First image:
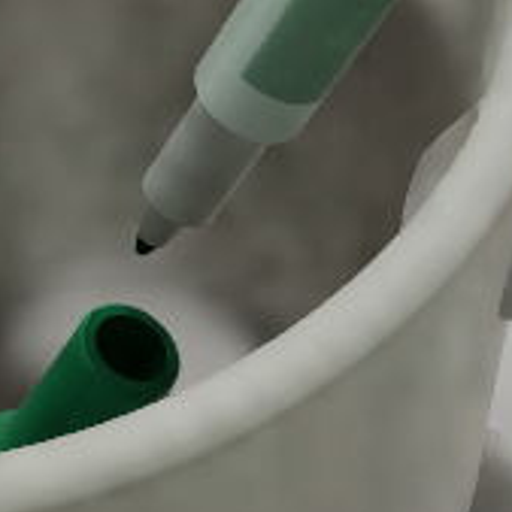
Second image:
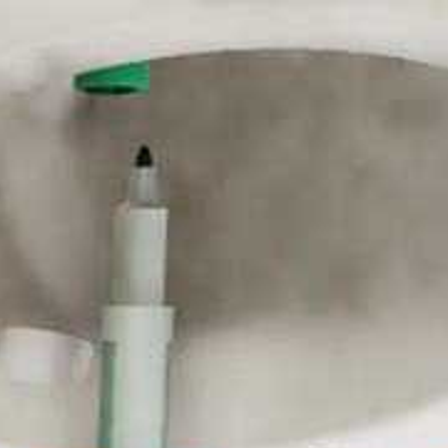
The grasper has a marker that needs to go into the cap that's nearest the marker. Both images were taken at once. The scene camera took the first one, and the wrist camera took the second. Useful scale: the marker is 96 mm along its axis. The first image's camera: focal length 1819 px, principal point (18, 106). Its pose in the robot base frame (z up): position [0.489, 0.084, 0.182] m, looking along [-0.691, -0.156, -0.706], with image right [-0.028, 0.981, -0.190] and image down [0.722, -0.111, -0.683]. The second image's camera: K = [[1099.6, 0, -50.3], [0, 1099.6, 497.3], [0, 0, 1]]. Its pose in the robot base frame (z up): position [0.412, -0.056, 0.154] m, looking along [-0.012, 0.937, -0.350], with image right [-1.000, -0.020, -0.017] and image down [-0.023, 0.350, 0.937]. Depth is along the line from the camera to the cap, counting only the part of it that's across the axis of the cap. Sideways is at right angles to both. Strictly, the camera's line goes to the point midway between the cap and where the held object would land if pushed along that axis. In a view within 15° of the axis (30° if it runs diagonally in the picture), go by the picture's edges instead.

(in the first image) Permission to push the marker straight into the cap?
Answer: No. Shift the marker 4 mm right and 3 mm toward the camera. Then push it straight in.
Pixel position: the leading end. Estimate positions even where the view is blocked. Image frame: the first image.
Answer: (139, 253)
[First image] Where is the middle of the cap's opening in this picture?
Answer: (131, 347)
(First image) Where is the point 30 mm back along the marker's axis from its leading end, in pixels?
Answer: (298, 27)
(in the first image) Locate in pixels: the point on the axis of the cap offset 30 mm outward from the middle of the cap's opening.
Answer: (284, 142)
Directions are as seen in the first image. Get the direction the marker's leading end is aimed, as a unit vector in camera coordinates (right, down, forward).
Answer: [-0.37, 0.65, 0.66]
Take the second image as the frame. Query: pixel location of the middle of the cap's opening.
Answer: (110, 89)
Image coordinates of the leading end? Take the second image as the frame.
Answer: (144, 145)
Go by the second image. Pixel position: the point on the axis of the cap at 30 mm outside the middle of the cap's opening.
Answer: (98, 311)
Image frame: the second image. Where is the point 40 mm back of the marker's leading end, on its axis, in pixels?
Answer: (132, 435)
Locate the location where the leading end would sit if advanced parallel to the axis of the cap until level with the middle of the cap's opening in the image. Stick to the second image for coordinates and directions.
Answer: (147, 88)
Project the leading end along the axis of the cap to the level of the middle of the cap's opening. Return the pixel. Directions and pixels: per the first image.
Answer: (106, 299)
